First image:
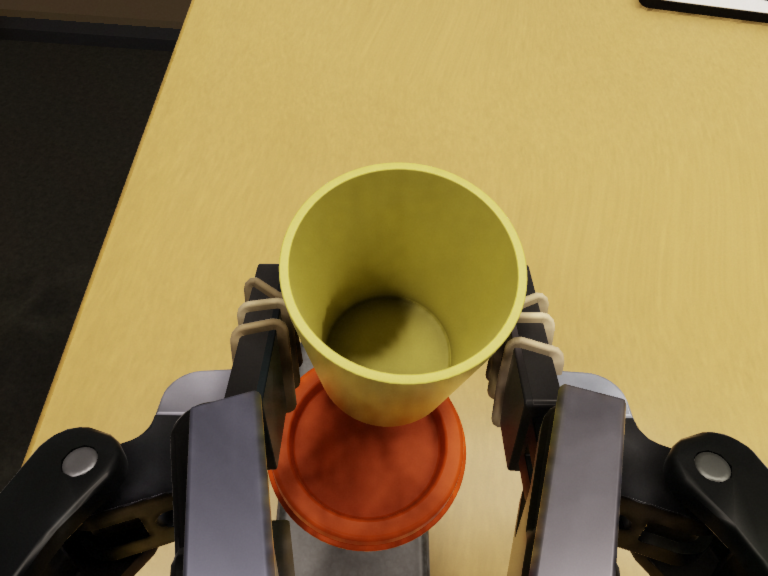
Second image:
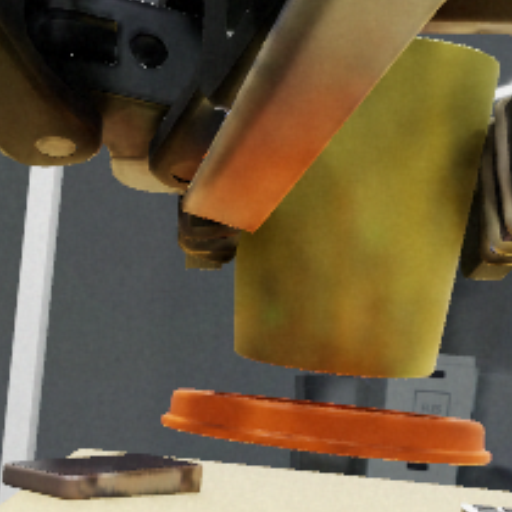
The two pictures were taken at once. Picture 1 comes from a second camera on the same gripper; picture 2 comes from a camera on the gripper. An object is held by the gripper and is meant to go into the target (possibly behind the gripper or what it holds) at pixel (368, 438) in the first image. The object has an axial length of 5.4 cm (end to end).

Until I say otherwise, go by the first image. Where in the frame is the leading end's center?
(386, 358)
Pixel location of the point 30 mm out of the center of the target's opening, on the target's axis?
(373, 390)
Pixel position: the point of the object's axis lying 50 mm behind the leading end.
(402, 272)
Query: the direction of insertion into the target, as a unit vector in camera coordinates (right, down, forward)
[-0.06, 0.54, 0.84]
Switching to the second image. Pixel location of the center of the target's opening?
(323, 405)
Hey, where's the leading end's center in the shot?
(331, 362)
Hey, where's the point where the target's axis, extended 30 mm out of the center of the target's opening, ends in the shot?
(340, 224)
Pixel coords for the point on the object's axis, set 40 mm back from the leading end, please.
(356, 143)
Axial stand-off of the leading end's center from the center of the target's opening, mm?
7.7 mm
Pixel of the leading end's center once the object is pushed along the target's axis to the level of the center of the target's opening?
(327, 404)
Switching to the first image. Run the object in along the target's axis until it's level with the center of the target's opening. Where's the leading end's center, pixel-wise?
(385, 370)
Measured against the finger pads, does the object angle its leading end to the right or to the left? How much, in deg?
Left, 3.4°
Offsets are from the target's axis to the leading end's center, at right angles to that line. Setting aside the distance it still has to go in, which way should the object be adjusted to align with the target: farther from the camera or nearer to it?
Nearer
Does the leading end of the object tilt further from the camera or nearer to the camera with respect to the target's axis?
Further
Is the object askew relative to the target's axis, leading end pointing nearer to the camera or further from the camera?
Further
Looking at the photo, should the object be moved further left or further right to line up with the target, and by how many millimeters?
Further left, 2.2 mm
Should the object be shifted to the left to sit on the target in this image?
Yes
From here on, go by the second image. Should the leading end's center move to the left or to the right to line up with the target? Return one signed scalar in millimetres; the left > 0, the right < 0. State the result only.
0.6
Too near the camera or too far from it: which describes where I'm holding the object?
Too far from it.
